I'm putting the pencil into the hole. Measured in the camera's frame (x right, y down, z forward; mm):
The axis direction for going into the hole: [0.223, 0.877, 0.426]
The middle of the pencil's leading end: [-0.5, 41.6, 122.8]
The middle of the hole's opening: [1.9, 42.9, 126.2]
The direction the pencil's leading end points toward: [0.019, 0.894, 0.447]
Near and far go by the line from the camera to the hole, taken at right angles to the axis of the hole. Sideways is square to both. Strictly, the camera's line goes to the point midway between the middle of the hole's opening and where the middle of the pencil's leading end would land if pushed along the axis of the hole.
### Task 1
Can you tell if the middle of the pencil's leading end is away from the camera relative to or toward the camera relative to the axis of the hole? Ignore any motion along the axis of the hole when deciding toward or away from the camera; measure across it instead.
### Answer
toward

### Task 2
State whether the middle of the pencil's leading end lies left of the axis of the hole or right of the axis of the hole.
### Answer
left

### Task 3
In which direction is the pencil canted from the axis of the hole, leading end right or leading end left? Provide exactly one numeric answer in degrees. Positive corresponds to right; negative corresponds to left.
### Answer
-11

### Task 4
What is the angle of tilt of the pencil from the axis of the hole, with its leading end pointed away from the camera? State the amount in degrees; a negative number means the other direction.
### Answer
3
